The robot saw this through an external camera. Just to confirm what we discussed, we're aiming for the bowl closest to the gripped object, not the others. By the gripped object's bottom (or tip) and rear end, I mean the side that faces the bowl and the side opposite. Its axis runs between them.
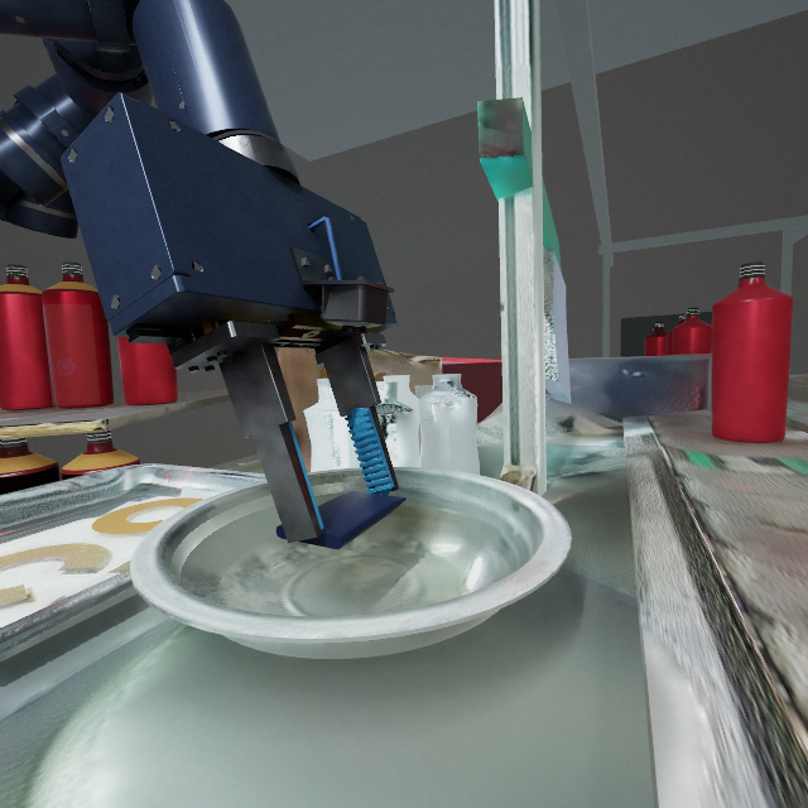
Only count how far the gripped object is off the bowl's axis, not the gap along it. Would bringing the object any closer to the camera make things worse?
Yes

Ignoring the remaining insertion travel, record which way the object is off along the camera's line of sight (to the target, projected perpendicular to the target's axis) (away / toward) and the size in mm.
Toward, 10.2 mm

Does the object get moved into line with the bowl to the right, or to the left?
right

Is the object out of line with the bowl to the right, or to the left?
left
